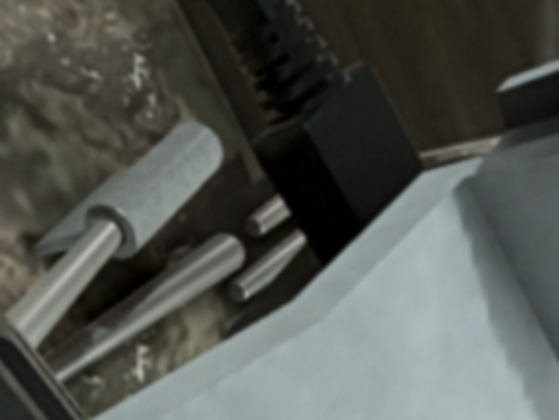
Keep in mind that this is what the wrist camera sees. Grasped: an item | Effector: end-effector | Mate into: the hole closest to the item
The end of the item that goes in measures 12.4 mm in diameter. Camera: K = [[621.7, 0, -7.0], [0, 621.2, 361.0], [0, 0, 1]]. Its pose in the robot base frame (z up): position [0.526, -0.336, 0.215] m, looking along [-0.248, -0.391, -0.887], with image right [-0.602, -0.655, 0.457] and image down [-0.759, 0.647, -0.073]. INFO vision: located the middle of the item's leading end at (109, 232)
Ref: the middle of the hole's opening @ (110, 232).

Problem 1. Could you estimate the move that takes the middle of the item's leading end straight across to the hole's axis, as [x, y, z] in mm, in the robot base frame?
[-1.6, 0.0, -5.4]

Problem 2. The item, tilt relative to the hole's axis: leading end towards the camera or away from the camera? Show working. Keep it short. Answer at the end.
If it were straight, the item would be seen about 51° from end-on
It's seen about 45° from end-on
Its rear end leans 51 - 45 = 6° towards the camera, so its leading end points away from the camera
Final answer: away

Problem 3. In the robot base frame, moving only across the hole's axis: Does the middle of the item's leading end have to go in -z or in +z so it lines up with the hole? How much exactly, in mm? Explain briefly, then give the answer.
Move down in the image ≈ 0.2 mm, along [-0.97, 0.00, 0.25]
Move away from the camera ≈ 5.6 mm, along [-0.25, 0.00, -0.97]
z: 0.2 × 0.25 + 5.6 × -0.97 = -5.4 mm
Final answer: 5.4 mm -z

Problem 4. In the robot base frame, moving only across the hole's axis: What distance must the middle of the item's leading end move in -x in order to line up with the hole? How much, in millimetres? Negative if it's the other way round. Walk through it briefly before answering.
Move down in the image ≈ 0.2 mm, along [-0.97, 0.00, 0.25]
Move away from the camera ≈ 5.6 mm, along [-0.25, 0.00, -0.97]
x: 0.2 × -0.97 + 5.6 × -0.25 = -1.6 mm
Final answer: 1.6

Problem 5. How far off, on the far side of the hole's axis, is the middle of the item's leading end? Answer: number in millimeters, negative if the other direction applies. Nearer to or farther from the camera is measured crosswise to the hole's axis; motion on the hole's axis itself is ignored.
-5.6

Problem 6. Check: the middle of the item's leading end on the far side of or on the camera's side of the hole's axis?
camera's side

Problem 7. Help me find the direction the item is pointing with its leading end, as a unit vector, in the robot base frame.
[0.02, -0.99, -0.12]
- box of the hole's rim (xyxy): [94, 216, 126, 248]
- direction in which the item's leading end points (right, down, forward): [0.58, -0.65, 0.49]
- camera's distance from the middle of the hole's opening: 22.5 cm
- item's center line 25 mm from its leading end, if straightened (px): (63, 276)
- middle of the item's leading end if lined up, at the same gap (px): (102, 240)
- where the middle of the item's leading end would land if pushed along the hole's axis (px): (117, 224)
